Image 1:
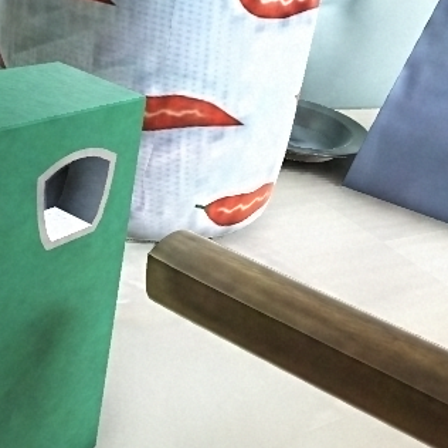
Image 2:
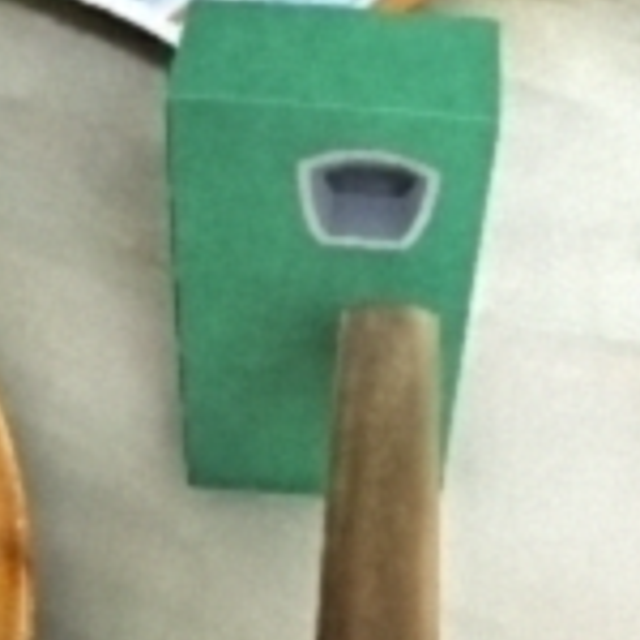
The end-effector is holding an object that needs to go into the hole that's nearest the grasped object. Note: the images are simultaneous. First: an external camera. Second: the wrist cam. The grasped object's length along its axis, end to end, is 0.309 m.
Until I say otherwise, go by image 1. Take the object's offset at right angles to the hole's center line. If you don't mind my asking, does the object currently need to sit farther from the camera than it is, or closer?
closer
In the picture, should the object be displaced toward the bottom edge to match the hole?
No
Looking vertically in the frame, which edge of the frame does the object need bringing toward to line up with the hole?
The top edge
